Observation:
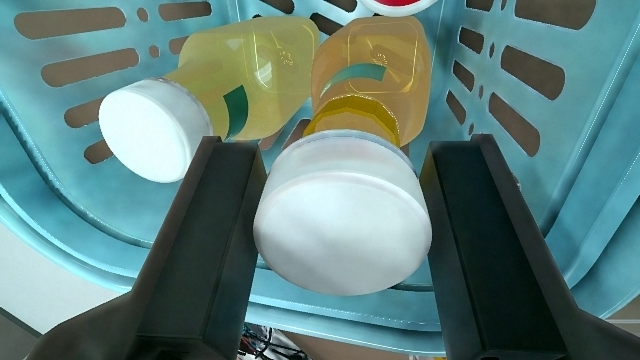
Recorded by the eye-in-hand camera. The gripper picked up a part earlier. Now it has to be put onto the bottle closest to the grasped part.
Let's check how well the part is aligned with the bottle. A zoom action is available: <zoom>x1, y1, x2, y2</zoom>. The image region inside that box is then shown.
<zoom>210, 30, 460, 280</zoom>
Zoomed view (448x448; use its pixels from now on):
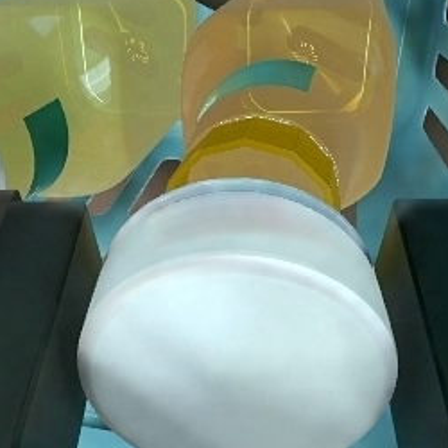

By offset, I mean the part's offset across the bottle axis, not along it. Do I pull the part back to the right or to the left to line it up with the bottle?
left

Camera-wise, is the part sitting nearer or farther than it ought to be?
nearer

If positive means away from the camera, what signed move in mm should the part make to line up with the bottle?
+2.1 mm

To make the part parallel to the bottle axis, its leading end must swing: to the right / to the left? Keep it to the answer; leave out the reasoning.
right

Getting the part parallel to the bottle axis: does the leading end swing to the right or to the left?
right
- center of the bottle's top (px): (246, 225)
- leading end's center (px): (235, 298)
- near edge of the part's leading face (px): (276, 180)
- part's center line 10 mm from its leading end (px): (234, 347)
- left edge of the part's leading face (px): (102, 270)
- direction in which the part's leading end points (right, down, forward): [0.07, -0.59, 0.80]
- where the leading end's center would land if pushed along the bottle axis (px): (259, 219)
